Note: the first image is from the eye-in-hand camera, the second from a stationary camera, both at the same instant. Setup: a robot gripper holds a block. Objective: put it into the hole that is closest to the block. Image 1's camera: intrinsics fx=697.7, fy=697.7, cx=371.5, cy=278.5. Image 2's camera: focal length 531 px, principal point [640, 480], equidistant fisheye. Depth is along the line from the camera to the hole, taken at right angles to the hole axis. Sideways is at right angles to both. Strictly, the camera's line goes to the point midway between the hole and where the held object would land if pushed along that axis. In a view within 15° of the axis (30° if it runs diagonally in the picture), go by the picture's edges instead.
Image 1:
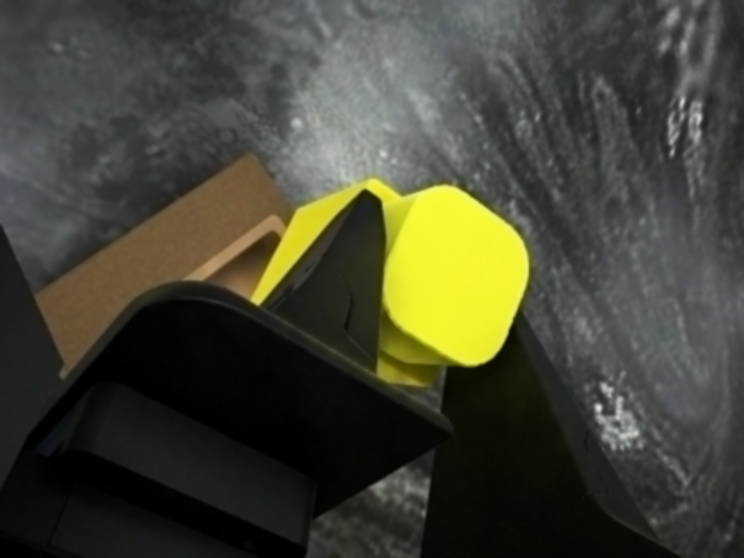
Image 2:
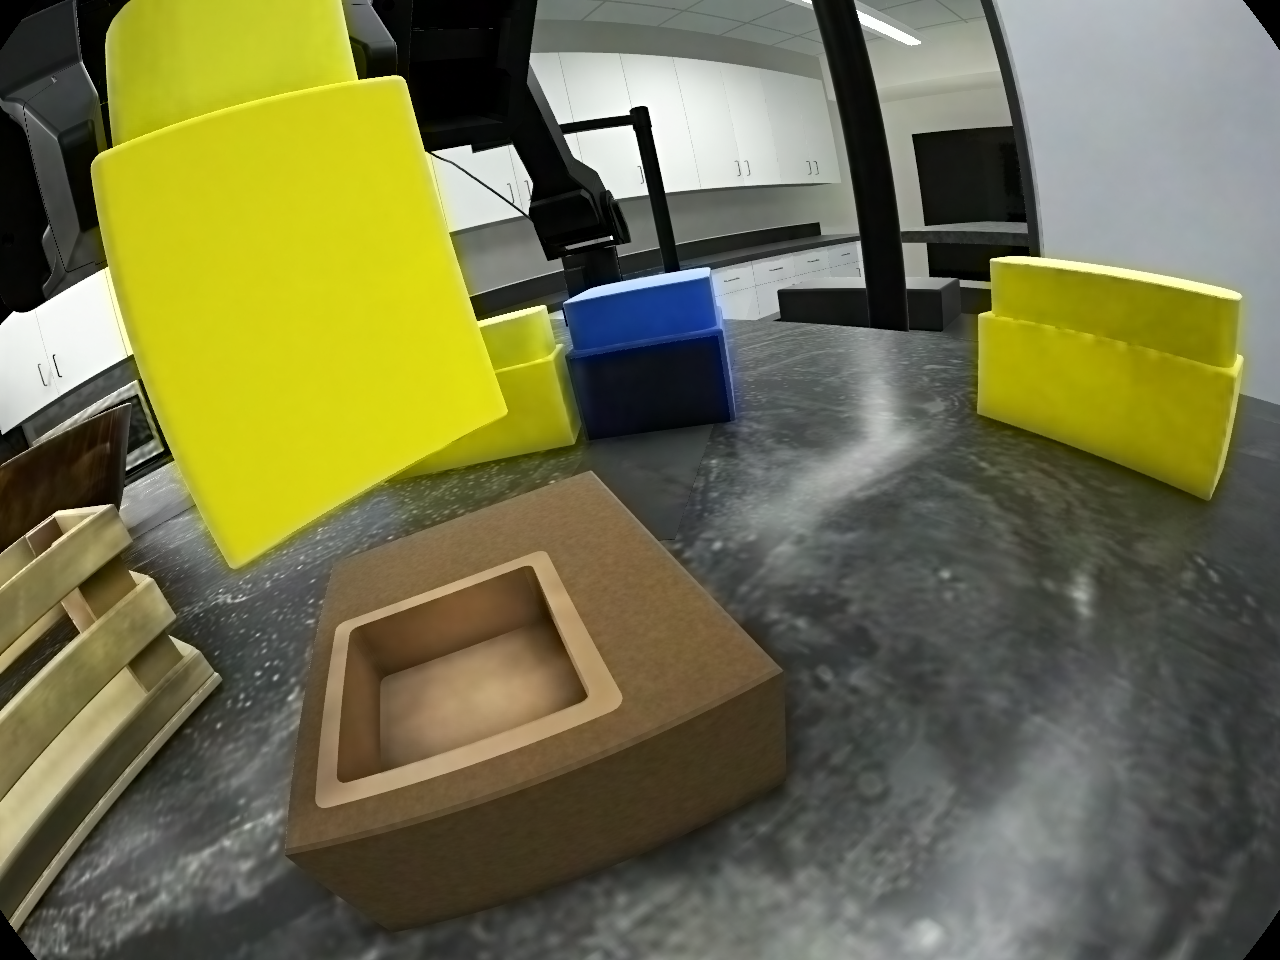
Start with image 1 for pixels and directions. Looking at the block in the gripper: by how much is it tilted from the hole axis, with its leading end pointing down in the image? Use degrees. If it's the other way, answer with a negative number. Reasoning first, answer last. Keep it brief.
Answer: Leading end at [323, 293]
50 mm back along its center line: [436, 278]
If it were straight, that would be at [435, 261]
The difference has a component of 16.4 px down in the image
At about 5.39 px/mm, that's 16.4 / 5.39 = 3.0 mm
Its back end leans asin(3.0 / 50) = 3° that way, so its leading end points up in the image
=> -3
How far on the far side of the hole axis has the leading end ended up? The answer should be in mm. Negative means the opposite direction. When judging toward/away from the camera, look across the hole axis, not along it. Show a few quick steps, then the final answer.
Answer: Image 1: leading end at [323, 293], hole at [264, 314]
Image 2: leading end at [341, 468], hole at [445, 660]
Let g be the gap along the axis, d the offset away from image 1's camera, and s the offset downward in image 1
s ≈ -1.1 mm
In image 1 it looks 15.3 mm out along the axis: 0.35 g + 0.94 d + 0.01 s = 15.3
In image 2 it looks 25.0 mm out along the axis: 0.81 g - 0.48 d + 0.35 s = 25.0
Solving: g = 33.6 mm, d = 3.8 mm
=> 3.8
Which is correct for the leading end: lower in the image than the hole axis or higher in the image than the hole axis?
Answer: Higher
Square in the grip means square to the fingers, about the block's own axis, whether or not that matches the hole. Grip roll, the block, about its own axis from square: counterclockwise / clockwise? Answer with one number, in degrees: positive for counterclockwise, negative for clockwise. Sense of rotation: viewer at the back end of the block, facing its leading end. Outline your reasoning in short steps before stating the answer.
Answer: Across its leading end, its midline runs from [296, 350] to [349, 238]
Square in the fingers, that would run from [295, 350] to [350, 239]
So it's rolled about 1° counterclockwise
=> 1
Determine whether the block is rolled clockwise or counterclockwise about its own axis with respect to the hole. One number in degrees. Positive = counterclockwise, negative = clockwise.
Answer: 25
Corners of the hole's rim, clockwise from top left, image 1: [174, 301], [273, 227], [344, 325], [254, 404]
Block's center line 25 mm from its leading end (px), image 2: [265, 267]
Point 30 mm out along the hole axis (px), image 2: [359, 483]
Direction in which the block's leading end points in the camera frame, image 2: [0.26, 0.88, 0.40]
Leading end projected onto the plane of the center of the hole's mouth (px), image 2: [445, 677]
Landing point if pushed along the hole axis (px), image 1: [275, 306]
